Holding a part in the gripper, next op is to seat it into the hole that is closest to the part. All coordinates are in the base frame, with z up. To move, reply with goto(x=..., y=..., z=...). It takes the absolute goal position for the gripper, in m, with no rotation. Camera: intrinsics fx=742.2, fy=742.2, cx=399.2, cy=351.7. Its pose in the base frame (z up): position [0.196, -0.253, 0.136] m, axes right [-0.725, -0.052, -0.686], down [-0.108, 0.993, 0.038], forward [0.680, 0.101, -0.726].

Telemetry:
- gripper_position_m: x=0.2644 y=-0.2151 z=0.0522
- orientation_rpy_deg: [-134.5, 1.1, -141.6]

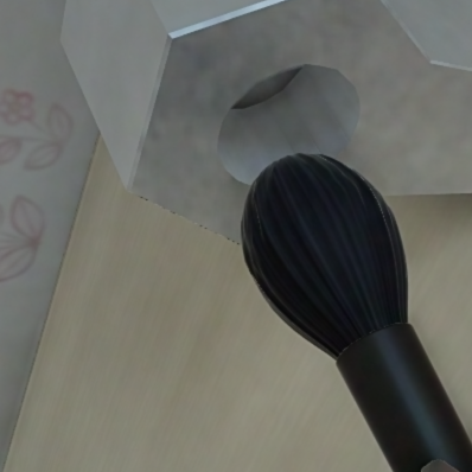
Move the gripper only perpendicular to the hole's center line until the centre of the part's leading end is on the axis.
goto(x=0.2605, y=-0.2187, z=0.0508)
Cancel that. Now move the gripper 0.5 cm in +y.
goto(x=0.2644, y=-0.2101, z=0.0522)
